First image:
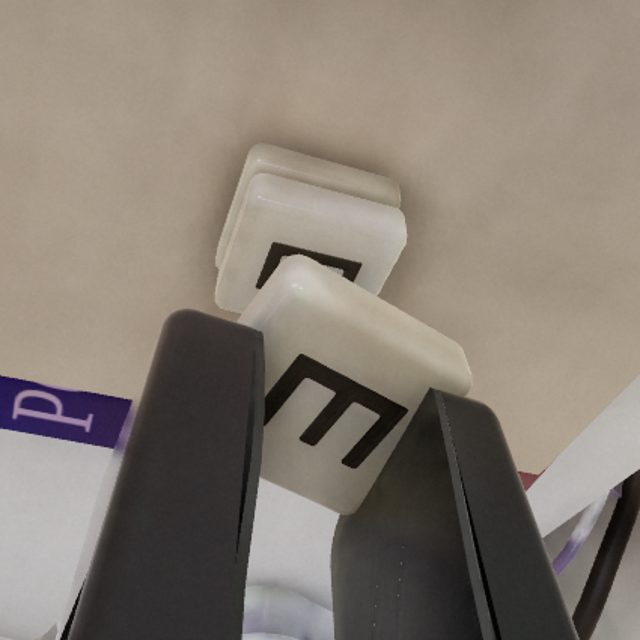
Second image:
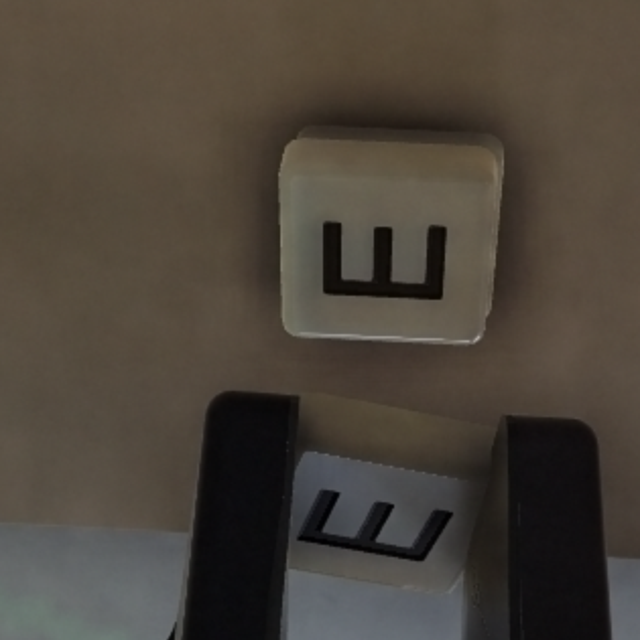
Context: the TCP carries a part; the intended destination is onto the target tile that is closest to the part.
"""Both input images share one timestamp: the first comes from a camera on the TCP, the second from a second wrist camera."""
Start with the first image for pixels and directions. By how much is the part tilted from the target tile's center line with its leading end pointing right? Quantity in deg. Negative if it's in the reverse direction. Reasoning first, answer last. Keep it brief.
Leading end at (322, 375)
10 mm back along its center line: (327, 456)
If it were straight, that would be at (322, 476)
The difference has a component of 4.2 px right
At about 12.69 px/mm, that's 4.2 / 12.69 = 0.3 mm
Its tail end leans asin(0.3 / 10) = 2° that way, so its leading end points left
Answer: -2
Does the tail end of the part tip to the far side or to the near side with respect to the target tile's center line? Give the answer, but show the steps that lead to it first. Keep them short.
If it were straight, the part would be seen about 52° from end-on
It's seen about 39° from end-on
Its tail end leans 52 - 39 = 13° to the near side, so its leading end points to the far side
Answer: Near side
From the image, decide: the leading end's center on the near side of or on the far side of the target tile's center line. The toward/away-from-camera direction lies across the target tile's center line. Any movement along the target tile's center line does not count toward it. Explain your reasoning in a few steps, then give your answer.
The first image: leading end at (322, 375), target tile at (307, 275)
The second image: leading end at (379, 475), target tile at (384, 261)
Let g be the gap along the axis, d the offset away from the first image's camera, and s the offset to the right in the first image
s ≈ 1.6 mm
In the first image it looks 9.0 mm out along the axis: 0.7 g + 0.71 d - 0.01 s = 9.0
In the second image it looks 17.8 mm out along the axis: 0.55 g - 0.78 d + 0.3 s = 17.8
Solving: g = 20.6 mm, d = -7.7 mm
Answer: Near side
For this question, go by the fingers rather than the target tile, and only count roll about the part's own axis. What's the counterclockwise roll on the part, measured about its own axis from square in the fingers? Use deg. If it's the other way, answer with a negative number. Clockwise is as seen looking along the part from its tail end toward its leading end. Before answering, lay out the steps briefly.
Across its leading end, its midline runs from (230, 327) to (405, 418)
Square in the fingers, that would run from (220, 344) to (417, 403)
So it's rolled about 12° clockwise
Answer: -12
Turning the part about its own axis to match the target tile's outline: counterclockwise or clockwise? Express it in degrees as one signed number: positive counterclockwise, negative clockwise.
16
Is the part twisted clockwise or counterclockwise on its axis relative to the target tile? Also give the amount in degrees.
16 deg clockwise
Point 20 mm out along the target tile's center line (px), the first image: (304, 418)
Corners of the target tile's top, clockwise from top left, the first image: (250, 194), (413, 237), (355, 342), (209, 310)
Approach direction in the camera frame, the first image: [-0.02, -0.63, 0.77]
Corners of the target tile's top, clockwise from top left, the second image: (276, 163), (499, 173), (484, 351), (280, 341)
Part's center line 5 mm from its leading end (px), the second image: (378, 525)
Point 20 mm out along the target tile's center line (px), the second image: (371, 397)
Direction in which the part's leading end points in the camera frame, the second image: [0.03, -0.79, 0.61]
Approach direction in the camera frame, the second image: [0.07, -0.62, 0.78]
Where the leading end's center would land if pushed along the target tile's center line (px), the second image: (391, 330)
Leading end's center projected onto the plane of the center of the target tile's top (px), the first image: (321, 227)
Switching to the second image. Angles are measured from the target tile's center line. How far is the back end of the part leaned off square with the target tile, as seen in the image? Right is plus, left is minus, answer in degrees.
3°
